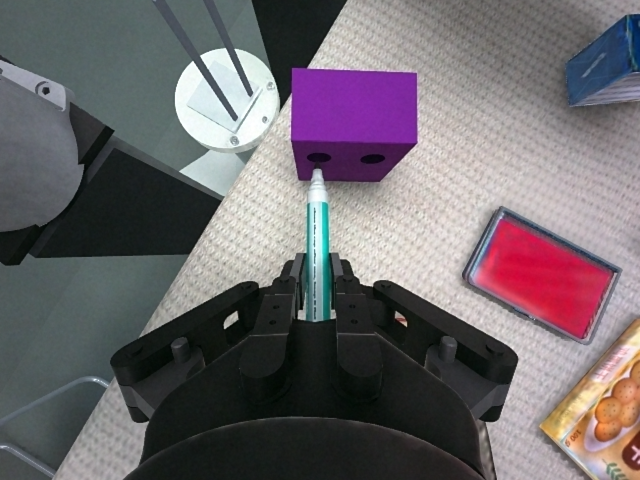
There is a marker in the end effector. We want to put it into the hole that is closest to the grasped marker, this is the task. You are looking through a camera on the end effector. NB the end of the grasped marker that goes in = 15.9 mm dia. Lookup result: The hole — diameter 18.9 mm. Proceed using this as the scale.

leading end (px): (317, 162)
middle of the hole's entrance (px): (319, 157)
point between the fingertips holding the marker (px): (317, 269)
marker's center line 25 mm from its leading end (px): (317, 191)
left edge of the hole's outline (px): (306, 157)
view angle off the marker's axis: 57.8°
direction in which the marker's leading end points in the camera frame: [-0.01, -0.97, 0.24]
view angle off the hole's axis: 67.9°
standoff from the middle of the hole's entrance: 2 mm
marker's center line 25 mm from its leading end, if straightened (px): (316, 193)
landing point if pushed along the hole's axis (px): (317, 160)
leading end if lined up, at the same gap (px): (319, 160)

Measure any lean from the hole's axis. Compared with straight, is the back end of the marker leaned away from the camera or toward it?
Toward the camera

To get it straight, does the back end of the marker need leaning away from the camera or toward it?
Away from the camera

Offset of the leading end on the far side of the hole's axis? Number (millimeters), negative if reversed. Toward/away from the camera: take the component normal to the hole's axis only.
+4

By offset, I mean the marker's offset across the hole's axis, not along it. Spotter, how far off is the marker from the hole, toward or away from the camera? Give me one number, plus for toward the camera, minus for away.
-4 mm
